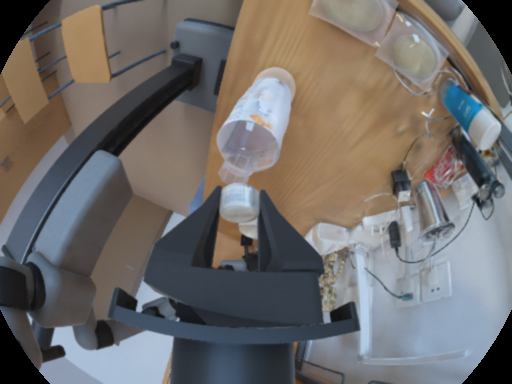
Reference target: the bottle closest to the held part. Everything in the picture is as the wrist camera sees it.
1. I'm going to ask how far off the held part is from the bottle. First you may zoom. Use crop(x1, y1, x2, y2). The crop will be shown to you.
crop(200, 140, 300, 240)
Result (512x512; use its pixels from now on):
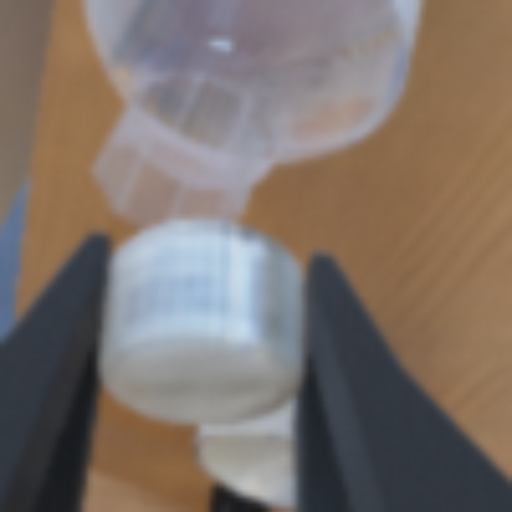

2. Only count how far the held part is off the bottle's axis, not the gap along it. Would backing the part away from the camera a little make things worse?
Yes

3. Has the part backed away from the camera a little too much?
Yes

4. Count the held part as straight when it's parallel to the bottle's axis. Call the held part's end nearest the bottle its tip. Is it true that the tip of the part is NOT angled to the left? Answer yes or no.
no

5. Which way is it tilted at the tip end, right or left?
left
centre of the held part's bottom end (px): (205, 271)
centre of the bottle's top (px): (165, 193)
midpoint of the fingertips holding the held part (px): (207, 272)
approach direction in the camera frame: [0.24, -0.78, 0.58]
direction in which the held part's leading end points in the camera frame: [-0.01, -0.82, 0.57]
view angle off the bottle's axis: 53°
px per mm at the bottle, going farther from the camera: 4.0
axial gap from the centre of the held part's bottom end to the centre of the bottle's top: 8.5 mm
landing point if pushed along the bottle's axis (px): (221, 228)
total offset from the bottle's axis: 10.4 mm
